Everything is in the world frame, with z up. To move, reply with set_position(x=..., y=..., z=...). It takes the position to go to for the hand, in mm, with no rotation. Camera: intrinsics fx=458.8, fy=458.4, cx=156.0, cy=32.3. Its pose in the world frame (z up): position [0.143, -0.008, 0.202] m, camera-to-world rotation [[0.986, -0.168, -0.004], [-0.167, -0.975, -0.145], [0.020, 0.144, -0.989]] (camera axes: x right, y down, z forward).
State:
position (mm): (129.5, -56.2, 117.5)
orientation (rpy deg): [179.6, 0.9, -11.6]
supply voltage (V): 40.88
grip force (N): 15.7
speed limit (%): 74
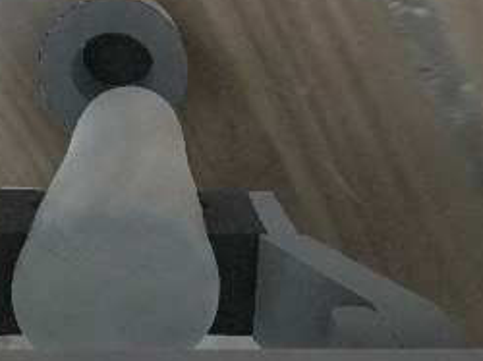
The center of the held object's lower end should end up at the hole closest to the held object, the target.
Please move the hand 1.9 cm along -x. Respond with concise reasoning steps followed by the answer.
Now at (129.5, -56.2, 117.5)
Move by (-19.0, 0.0, 0.0)
x: 129.5 - 19.0 = 110.5
y: -56.2 + 0.0 = -56.2
z: 117.5 + 0.0 = 117.5
Final answer: set_position(x=110.5, y=-56.2, z=117.5)
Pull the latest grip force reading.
15.7 N
